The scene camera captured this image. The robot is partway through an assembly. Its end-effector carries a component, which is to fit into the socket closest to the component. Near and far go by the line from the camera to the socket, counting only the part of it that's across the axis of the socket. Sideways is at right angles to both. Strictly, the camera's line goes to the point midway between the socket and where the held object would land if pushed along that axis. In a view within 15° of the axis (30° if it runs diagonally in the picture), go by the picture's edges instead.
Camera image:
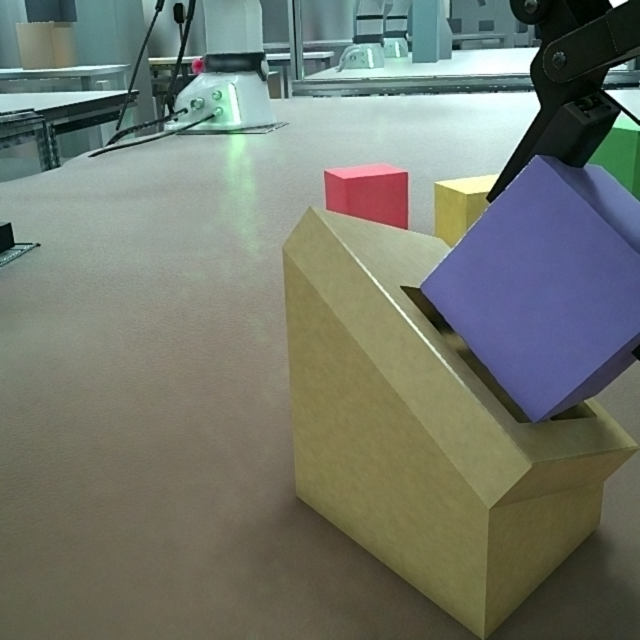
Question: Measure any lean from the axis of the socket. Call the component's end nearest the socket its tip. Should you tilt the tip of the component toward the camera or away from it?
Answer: toward

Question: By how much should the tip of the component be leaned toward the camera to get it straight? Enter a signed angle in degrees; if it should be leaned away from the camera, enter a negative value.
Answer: 5°

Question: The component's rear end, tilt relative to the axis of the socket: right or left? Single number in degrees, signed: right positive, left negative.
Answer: 4

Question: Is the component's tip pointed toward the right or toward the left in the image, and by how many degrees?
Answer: Toward the left, 4°

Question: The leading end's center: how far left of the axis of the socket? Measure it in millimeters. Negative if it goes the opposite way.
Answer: 0

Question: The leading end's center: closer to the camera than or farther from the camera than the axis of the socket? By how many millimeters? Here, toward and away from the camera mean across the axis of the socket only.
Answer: 0 mm

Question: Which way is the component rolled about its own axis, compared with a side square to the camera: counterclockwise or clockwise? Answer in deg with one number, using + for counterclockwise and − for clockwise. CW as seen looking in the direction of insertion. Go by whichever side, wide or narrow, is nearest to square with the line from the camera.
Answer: -12

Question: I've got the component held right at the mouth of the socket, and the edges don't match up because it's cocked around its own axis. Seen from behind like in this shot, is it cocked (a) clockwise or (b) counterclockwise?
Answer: b

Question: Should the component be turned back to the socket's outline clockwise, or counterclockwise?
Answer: clockwise
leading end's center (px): [509, 343]
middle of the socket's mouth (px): [500, 352]
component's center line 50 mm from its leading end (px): [614, 241]
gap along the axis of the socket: 5 mm
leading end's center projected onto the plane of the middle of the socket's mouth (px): [501, 353]
